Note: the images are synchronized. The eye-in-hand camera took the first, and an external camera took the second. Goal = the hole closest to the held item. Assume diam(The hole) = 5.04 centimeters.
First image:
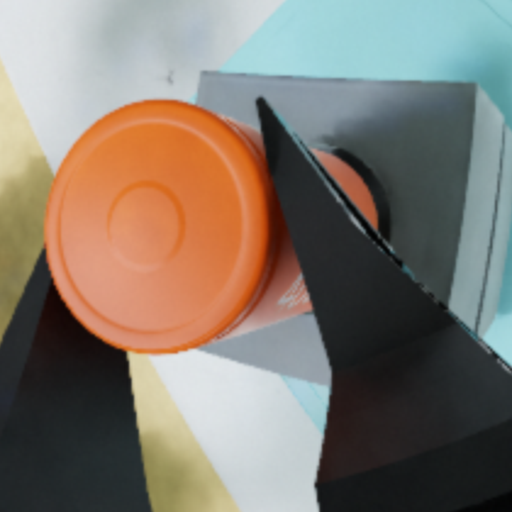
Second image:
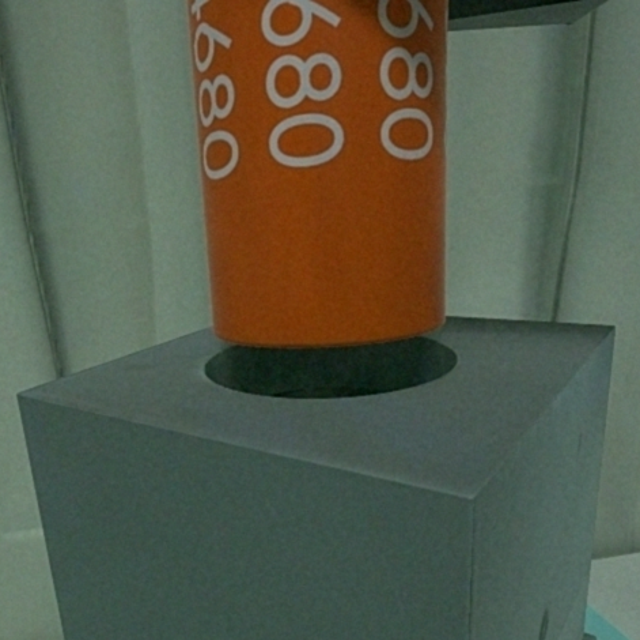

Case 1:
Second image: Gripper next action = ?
Tilt the held item's rear end 3.9° nearer to the camera, pivoting on its leading end. Then guide it straight in.
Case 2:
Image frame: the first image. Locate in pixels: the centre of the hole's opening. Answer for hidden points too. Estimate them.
(305, 229)
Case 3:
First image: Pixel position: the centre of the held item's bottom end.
(297, 229)
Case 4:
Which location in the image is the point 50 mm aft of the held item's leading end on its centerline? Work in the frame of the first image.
(219, 229)
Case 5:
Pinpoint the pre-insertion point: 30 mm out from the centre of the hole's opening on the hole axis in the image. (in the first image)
(259, 232)
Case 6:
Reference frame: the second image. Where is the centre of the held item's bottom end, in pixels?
(326, 327)
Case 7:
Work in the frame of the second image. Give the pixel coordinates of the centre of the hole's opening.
(326, 358)
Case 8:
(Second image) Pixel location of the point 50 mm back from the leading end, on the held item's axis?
(316, 59)
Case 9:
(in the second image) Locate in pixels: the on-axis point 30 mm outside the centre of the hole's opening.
(320, 207)
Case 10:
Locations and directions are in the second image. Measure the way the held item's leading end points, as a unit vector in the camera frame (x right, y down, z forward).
[0.08, 0.97, 0.24]
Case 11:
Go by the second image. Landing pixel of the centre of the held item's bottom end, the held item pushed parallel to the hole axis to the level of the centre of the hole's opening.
(327, 358)
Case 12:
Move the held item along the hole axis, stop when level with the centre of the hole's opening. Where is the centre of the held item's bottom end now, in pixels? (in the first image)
(306, 229)
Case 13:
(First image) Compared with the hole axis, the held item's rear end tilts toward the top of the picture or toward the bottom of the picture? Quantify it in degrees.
Up, 1.2°
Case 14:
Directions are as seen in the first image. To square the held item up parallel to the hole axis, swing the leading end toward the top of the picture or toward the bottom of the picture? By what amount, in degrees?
Up, 1.2°
